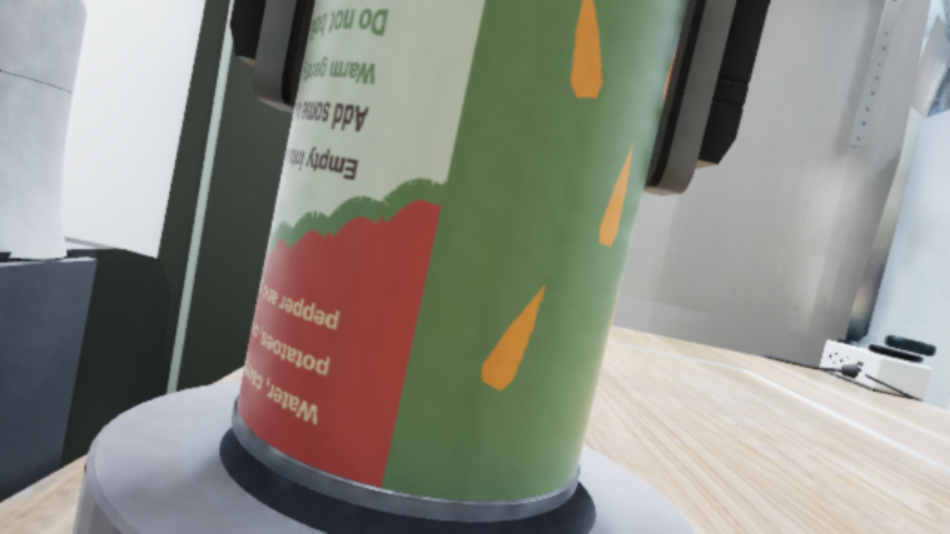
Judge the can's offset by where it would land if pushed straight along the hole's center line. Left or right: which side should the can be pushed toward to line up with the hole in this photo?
right

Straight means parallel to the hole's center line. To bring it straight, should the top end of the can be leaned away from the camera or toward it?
Lean it 1.6 degrees away from the camera.

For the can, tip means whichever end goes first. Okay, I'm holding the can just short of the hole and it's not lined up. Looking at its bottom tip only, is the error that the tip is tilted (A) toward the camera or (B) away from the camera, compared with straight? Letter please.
B

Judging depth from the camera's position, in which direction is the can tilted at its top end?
Toward the camera's position

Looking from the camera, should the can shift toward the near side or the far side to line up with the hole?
Near side

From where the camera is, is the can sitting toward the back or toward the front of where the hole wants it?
back

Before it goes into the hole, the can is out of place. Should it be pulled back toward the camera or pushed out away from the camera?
Pulled back
